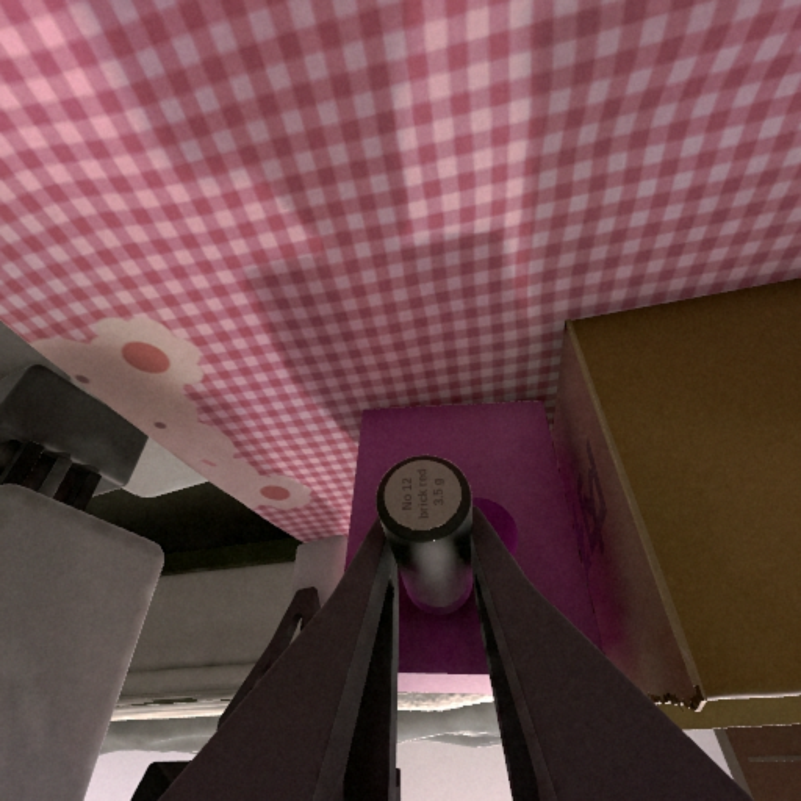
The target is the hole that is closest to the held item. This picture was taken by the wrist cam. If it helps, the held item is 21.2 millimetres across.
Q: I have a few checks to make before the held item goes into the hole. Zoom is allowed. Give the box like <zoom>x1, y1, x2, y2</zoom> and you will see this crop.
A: <zoom>280, 460, 560, 740</zoom>
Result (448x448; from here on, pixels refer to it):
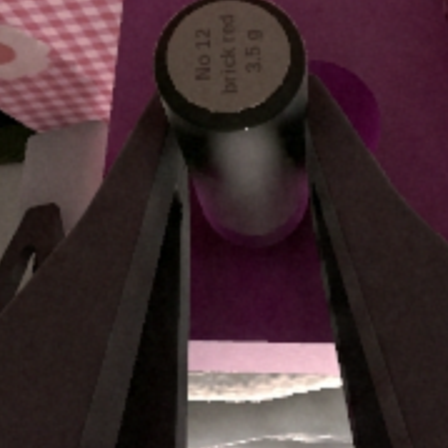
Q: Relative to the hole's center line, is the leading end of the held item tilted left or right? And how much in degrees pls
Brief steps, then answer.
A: Leading end at (253, 188)
50 mm back along its center line: (229, 65)
If it were straight, that would be at (236, 72)
The difference has a component of 6.8 px left
At about 7.17 px/mm, that's 6.8 / 7.17 = 0.9 mm
Its back end leans asin(0.9 / 50) = 1° that way, so its leading end points right
=> 1 degree right
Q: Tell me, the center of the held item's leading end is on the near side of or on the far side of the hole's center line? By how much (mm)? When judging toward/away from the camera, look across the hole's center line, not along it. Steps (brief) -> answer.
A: Leading end at (253, 188), hole at (317, 117)
Gap along the axis ≈ 1.9 mm
Pushed straight in, it lands at (253, 191)
Its miss has a component of 75.8 px to the near side
Scale that way ≈ 4.94 px/mm
Offset = 75.8 / 4.94 = 15.3 mm
=> 15.3 mm to the near side
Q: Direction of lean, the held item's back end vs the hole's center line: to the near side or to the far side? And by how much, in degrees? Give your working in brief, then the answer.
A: Leading end at (253, 188)
50 mm back along its center line: (229, 65)
If it were straight, that would be at (236, 72)
The difference has a component of 8.0 px to the far side
At about 6.63 px/mm, that's 8.0 / 6.63 = 1.2 mm
Its back end leans asin(1.2 / 50) = 1° that way, so its leading end points to the near side
=> 1 degree to the far side
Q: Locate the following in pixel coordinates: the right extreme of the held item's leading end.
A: (308, 189)
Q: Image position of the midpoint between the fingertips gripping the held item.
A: (239, 104)
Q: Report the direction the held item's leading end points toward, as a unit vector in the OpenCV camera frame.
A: [0.13, 0.66, 0.74]
